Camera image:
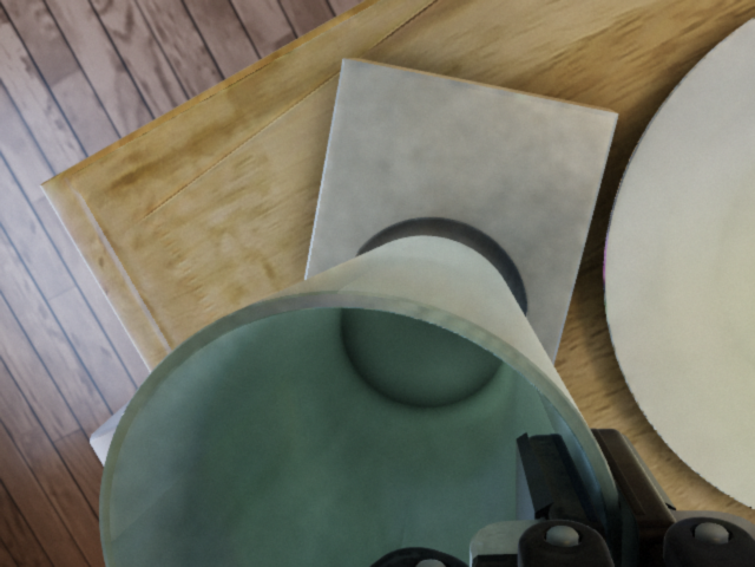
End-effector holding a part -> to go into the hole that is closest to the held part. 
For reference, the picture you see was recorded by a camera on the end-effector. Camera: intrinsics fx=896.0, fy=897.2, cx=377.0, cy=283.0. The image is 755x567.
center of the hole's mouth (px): (431, 310)
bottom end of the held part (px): (425, 324)
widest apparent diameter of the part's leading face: 183 px
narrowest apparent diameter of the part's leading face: 173 px
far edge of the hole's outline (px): (402, 394)
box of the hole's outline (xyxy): [338, 216, 527, 400]
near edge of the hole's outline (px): (461, 222)
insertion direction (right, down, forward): [0.15, -0.24, 0.96]
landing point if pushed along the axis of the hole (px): (427, 318)
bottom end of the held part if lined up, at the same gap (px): (429, 316)
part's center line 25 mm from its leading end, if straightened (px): (416, 350)

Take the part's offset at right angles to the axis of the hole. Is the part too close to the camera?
No.

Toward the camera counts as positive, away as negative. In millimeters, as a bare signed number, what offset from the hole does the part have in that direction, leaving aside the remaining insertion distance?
-2.7
